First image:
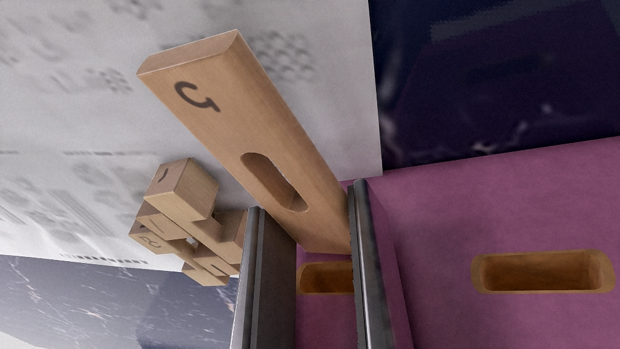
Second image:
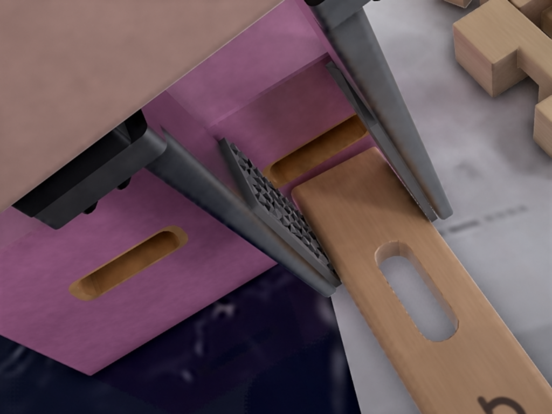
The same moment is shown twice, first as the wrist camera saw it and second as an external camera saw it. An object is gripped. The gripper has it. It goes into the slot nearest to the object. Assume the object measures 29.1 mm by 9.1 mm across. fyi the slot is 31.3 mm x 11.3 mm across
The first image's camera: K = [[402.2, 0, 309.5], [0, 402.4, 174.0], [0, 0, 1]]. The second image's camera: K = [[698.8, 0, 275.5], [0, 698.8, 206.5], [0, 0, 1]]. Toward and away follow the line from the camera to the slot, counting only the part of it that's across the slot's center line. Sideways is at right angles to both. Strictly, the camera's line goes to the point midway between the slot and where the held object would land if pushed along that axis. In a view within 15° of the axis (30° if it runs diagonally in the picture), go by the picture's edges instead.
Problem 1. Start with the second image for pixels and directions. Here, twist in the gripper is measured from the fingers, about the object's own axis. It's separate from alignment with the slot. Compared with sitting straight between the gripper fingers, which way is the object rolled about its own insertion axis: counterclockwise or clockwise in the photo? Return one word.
clockwise
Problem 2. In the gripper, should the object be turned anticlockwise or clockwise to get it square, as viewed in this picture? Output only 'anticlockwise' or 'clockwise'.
anticlockwise
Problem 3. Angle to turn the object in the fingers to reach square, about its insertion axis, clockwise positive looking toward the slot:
-14°
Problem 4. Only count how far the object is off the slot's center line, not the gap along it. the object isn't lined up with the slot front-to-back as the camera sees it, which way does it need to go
forward, toward the camera
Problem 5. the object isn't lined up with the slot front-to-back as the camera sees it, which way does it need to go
forward, toward the camera
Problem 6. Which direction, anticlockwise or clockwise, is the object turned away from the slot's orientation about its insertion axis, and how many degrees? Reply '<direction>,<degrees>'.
clockwise,6
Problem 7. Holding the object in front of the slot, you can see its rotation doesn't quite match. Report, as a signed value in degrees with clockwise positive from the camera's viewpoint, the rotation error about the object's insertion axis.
+6 degrees
